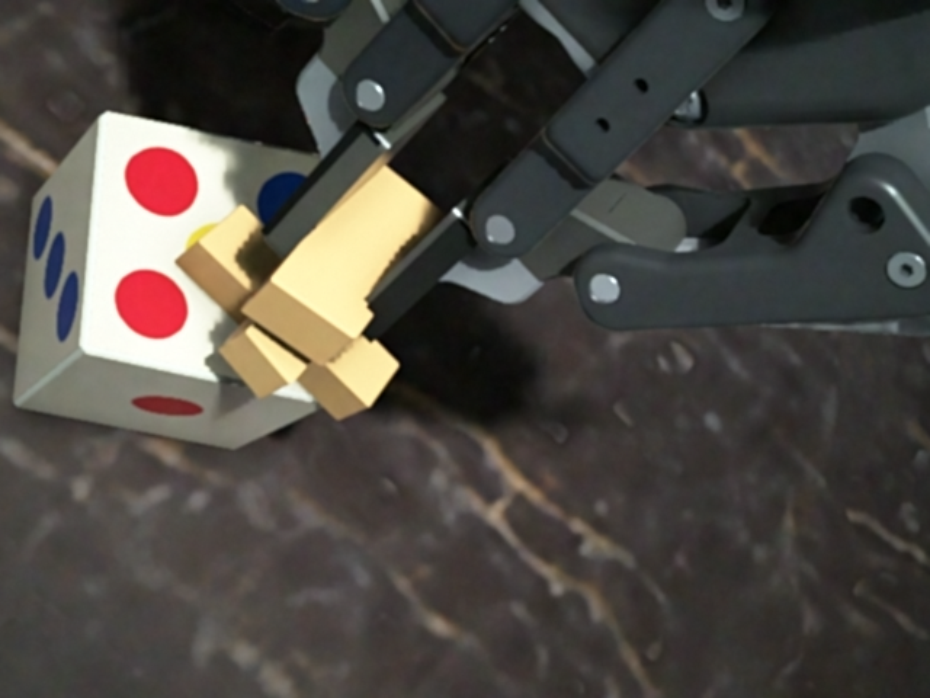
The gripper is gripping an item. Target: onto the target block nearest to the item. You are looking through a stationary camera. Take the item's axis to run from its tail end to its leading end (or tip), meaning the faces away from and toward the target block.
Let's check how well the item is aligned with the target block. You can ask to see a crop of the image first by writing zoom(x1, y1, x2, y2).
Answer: zoom(100, 30, 490, 420)
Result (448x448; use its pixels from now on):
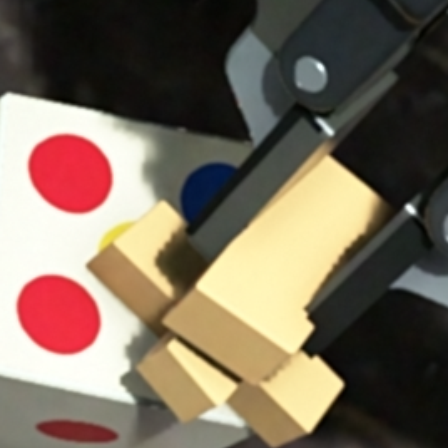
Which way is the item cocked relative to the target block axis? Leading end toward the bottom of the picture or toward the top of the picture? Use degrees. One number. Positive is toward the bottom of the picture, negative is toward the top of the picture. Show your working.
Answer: Leading end at [263, 284]
10 mm back along its center line: [289, 259]
If it were straight, that would be at [290, 267]
The difference has a component of 7.6 px toward the top of the picture
At about 5.99 px/mm, that's 7.6 / 5.99 = 1.3 mm
Its tail end leans asin(1.3 / 10) = 7° that way, so its leading end points toward the bottom of the picture
Answer: 7
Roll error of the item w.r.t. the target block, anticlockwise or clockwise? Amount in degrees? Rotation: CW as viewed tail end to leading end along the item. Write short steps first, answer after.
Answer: Across its leading end, its midline runs from [221, 247] to [305, 320]
Matched to the target block, that would run from [223, 245] to [303, 322]
So it's rolled about 3° anticlockwise
Answer: anticlockwise, 3 deg
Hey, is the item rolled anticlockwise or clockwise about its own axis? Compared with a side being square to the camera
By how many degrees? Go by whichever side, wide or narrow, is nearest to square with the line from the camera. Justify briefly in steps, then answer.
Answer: Across its leading end, its midline runs from [221, 247] to [305, 320]
Square to the camera, that would run from [225, 244] to [301, 324]
So it's rolled about 7° anticlockwise
Answer: anticlockwise, 7 deg
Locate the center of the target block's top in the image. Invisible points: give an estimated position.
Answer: [270, 293]
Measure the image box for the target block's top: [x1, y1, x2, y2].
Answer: [163, 187, 367, 406]
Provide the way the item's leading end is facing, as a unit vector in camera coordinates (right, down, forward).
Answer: [-0.49, 0.35, 0.80]
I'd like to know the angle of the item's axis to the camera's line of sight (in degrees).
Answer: 35 deg
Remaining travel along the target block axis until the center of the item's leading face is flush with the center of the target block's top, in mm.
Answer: 2.8 mm
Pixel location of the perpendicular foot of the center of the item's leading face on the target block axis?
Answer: [277, 288]
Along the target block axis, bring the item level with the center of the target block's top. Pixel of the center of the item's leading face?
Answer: [256, 288]
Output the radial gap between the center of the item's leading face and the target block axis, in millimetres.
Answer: 2.6 mm
